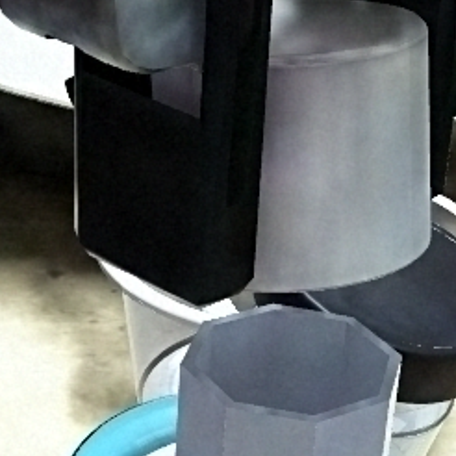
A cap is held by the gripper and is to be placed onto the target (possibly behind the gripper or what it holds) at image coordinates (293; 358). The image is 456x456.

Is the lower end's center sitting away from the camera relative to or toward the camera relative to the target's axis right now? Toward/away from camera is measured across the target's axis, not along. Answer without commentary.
Away
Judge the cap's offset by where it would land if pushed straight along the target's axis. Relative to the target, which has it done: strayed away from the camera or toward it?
away
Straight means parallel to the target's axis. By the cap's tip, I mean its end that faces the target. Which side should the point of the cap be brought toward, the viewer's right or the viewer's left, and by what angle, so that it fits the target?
The viewer's left, 8°
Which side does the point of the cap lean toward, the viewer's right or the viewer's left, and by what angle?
The viewer's right, 8°
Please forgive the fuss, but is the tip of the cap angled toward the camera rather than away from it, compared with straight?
Yes
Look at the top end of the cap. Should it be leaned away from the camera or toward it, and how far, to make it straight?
Toward the camera, 6 degrees
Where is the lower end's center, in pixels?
(292, 241)
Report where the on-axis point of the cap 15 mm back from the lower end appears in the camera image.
(285, 116)
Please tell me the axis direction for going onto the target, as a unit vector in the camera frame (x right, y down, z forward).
[-0.11, 0.88, 0.46]
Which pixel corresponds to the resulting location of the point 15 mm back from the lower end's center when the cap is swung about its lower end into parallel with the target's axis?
(303, 122)
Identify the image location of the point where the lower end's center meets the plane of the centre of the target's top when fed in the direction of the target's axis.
(282, 350)
